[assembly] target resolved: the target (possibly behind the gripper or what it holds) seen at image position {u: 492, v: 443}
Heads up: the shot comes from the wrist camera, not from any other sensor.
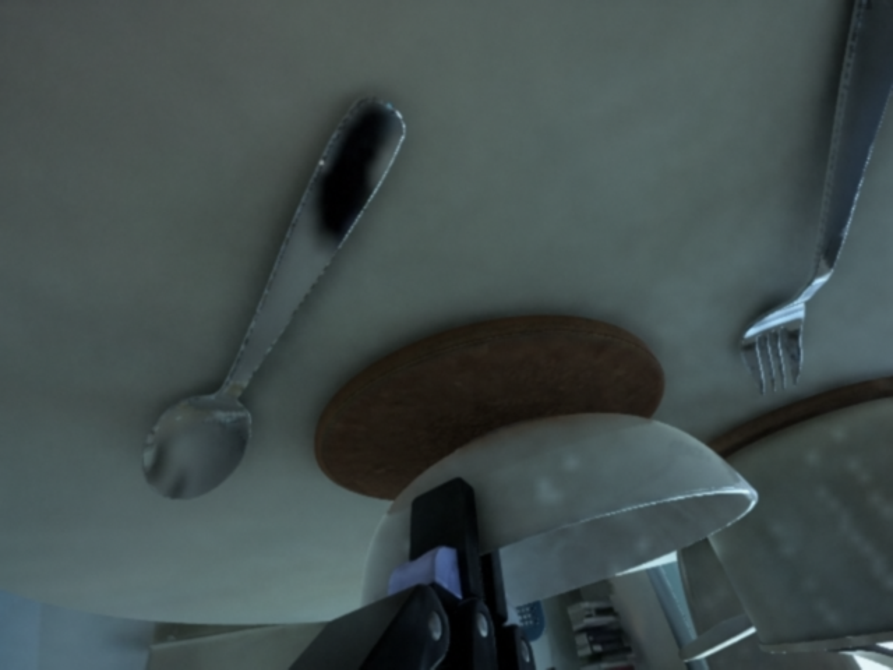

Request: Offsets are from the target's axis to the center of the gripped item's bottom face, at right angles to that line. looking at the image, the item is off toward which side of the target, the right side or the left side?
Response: the right side
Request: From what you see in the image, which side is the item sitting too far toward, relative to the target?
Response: The right
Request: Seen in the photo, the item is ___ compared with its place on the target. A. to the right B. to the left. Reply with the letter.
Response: A
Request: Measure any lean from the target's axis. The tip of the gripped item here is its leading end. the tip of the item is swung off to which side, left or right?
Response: left
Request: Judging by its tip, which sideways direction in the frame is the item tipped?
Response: Left
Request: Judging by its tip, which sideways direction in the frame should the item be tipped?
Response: Right
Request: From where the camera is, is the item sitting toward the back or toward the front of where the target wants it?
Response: back
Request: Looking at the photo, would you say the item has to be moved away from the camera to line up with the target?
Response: No
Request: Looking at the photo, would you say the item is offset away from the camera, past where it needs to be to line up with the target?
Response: Yes
